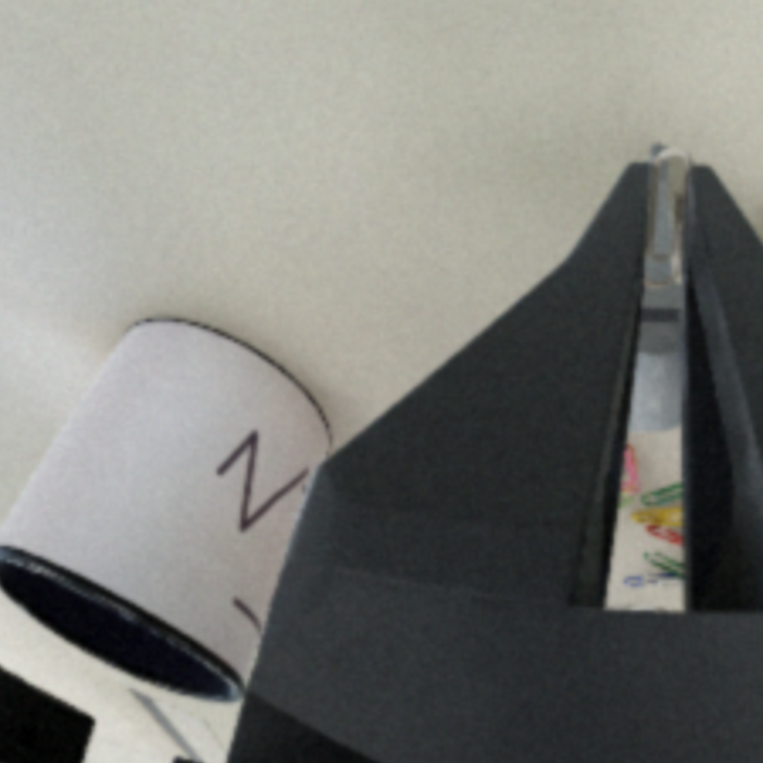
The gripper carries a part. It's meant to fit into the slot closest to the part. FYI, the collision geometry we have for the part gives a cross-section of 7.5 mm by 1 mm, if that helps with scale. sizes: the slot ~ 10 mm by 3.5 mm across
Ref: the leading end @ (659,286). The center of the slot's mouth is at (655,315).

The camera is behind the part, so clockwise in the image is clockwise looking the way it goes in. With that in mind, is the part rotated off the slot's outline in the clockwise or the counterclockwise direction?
It's rotated off in the counterclockwise direction.

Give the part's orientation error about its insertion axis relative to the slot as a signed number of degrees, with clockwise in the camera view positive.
-15°

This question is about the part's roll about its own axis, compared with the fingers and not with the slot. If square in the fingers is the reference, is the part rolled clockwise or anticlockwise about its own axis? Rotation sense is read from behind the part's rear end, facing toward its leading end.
Anticlockwise

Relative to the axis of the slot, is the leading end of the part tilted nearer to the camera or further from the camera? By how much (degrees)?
0 degrees

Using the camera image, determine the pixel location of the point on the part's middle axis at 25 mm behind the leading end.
(669,161)

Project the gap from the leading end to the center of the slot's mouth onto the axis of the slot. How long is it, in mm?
7.5 mm

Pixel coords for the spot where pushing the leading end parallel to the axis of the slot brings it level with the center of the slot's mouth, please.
(657,318)

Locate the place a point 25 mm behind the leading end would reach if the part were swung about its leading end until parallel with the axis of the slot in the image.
(667,160)
